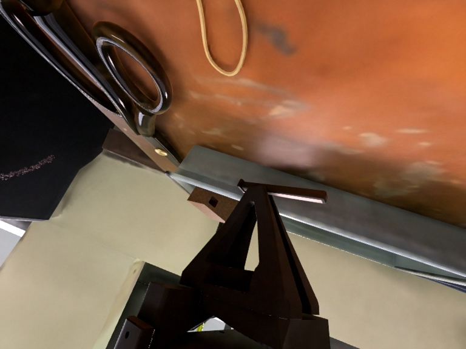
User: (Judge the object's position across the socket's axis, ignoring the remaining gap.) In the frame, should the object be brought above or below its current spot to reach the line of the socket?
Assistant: Below

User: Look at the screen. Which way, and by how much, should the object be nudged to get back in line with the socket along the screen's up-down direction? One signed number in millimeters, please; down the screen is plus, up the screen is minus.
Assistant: +20.2 mm

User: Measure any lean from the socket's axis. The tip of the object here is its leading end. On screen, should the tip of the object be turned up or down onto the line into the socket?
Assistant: down

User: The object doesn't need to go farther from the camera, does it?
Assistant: Yes, it does.

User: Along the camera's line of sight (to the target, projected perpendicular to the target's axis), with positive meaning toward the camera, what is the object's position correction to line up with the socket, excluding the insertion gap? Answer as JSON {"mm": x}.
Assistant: {"mm": -20.3}

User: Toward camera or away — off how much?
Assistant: 20.3 mm toward the camera.
